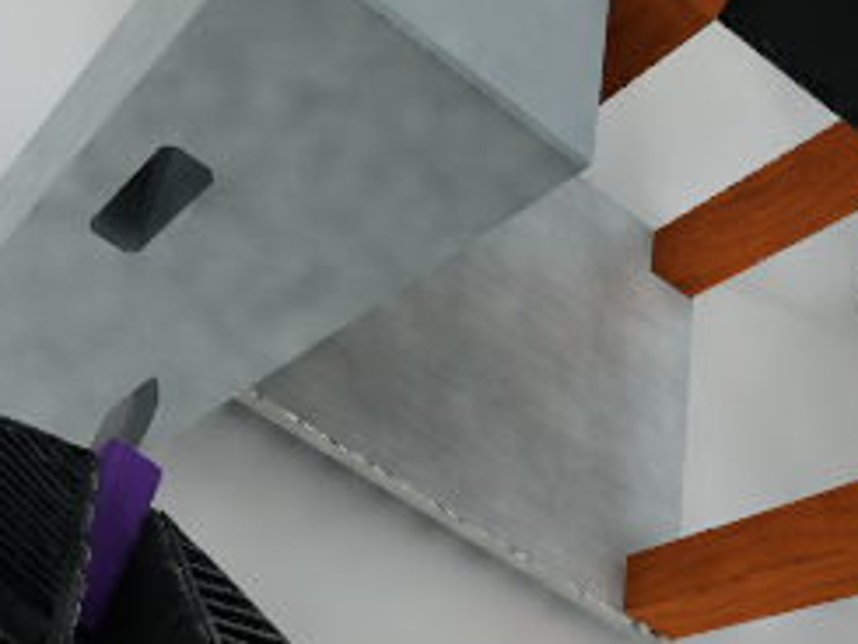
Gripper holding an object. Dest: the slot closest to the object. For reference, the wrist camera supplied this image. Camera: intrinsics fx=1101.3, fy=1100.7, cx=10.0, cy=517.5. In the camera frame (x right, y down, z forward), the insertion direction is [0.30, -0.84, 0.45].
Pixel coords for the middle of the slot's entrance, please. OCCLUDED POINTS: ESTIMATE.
(148, 202)
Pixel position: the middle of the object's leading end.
(141, 388)
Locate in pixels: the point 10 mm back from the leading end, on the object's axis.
(118, 438)
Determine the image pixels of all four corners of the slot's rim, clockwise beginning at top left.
(167, 139), (220, 175), (132, 257), (84, 227)
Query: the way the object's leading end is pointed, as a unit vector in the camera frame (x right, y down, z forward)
[0.39, -0.77, 0.50]
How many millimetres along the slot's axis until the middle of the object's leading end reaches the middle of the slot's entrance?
33 mm
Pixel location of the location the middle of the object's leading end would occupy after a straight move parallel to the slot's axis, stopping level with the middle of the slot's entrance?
(192, 227)
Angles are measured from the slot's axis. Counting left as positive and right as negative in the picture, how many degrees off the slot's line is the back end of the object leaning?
6°
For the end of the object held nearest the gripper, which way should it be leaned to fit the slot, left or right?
right
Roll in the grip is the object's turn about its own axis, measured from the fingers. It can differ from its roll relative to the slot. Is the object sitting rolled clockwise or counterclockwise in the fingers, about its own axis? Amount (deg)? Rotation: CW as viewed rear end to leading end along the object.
Clockwise, 3 degrees
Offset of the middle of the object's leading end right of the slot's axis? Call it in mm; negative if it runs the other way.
+8
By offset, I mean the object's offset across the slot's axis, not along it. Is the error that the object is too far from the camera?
Yes
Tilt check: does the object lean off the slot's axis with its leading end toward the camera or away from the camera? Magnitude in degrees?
Away, 4 degrees
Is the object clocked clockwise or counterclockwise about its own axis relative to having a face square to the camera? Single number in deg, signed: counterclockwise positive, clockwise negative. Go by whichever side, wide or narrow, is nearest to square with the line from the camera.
-18
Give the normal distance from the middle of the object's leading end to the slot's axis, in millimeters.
8 mm
